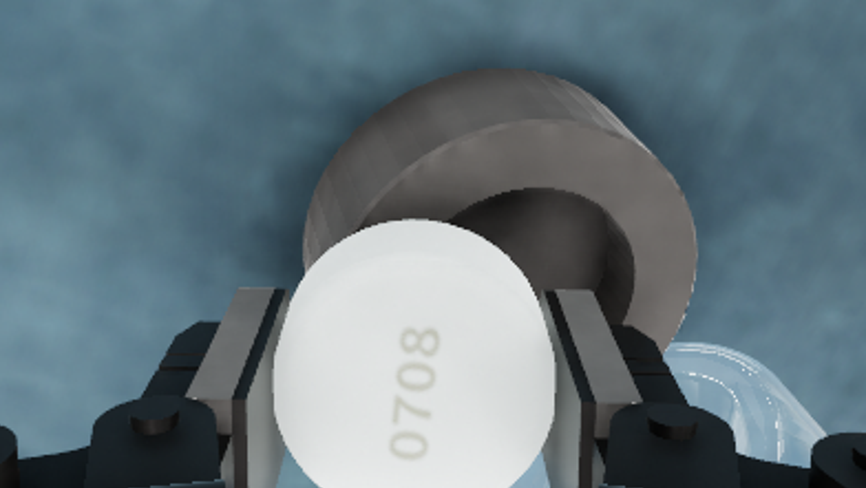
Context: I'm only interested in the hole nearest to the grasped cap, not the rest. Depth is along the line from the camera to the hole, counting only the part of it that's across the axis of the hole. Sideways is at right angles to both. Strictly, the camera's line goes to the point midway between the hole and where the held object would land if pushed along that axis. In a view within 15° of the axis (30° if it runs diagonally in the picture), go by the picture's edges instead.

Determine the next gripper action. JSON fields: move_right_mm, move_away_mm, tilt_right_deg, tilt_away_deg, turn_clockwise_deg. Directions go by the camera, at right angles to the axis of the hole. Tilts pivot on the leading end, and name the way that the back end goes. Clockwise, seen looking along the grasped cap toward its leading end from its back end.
{"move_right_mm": 15.9, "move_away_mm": 7.0, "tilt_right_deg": 8, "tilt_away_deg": 17, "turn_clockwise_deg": 0}
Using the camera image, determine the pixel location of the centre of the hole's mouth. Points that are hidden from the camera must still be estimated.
(518, 299)
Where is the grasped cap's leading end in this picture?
(414, 340)
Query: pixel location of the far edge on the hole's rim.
(558, 385)
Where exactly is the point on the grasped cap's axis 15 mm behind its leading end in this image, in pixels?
(414, 389)
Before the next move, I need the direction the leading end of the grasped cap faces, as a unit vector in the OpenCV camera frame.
[0.01, -0.19, 0.98]
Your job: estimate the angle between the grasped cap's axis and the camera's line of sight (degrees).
23°
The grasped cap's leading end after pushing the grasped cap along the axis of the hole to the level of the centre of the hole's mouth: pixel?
(403, 314)
